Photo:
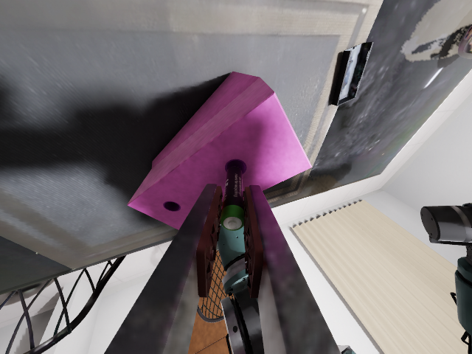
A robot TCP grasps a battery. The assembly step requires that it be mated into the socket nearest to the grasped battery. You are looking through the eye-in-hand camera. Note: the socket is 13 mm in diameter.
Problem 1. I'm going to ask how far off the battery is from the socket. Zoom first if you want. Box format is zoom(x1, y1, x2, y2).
zoom(180, 150, 280, 250)
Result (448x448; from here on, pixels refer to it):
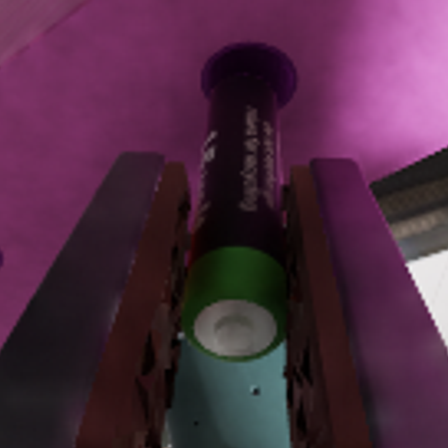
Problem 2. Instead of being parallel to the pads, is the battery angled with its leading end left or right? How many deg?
0°
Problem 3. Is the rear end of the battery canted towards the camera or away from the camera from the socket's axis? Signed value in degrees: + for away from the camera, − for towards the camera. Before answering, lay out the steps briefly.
Leading end at (243, 102)
30 mm back along its center line: (238, 234)
If it were straight, that would be at (244, 268)
The difference has a component of 30.1 px towards the camera
At about 5.41 px/mm, that's 30.1 / 5.41 = 5.6 mm
Its rear end leans asin(5.6 / 30) = 11° that way, so its leading end points away from the camera
Answer: -11
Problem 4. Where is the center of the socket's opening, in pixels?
(249, 81)
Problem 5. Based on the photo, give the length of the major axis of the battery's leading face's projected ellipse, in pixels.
68
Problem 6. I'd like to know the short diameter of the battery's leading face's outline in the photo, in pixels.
59
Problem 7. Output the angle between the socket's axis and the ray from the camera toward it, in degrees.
38
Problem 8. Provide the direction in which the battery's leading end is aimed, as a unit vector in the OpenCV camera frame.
[0.01, -0.51, 0.86]
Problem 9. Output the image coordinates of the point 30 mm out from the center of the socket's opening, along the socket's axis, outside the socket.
(252, 239)
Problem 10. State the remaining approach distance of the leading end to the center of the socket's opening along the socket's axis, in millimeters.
2.9 mm
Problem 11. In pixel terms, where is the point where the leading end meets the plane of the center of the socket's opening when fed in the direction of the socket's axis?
(242, 90)
